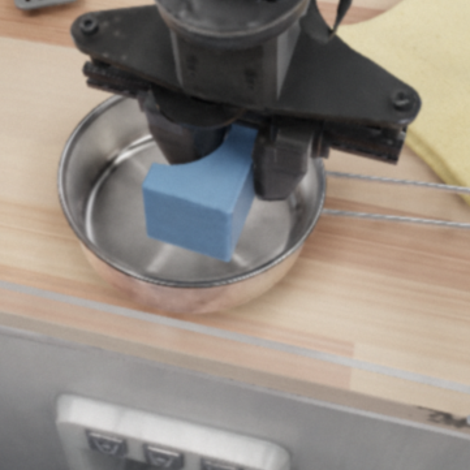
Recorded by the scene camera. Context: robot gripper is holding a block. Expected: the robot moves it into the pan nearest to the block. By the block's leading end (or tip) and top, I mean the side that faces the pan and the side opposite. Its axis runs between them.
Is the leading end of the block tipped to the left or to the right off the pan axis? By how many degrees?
0°
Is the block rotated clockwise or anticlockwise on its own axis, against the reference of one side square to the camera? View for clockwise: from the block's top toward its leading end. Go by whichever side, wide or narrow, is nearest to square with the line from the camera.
Clockwise
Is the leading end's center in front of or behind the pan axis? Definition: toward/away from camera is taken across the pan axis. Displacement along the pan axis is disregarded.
In front
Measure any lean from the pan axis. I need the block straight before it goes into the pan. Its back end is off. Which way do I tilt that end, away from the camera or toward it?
Away from the camera.
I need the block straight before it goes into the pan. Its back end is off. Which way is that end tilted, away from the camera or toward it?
Toward the camera.
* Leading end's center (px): x=216, y=180
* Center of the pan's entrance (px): x=190, y=169
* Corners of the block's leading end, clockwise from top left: x=205, y=109, x=281, y=129, x=229, y=263, x=145, y=237
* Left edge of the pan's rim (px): x=62, y=168
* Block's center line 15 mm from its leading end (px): x=217, y=155
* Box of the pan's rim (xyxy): [64, 80, 319, 279]
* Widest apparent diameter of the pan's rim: 255 px
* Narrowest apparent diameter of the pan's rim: 200 px
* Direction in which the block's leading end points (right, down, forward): [0.04, 0.63, 0.78]
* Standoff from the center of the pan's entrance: 4.1 mm
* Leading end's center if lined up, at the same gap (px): x=190, y=162
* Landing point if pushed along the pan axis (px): x=216, y=187
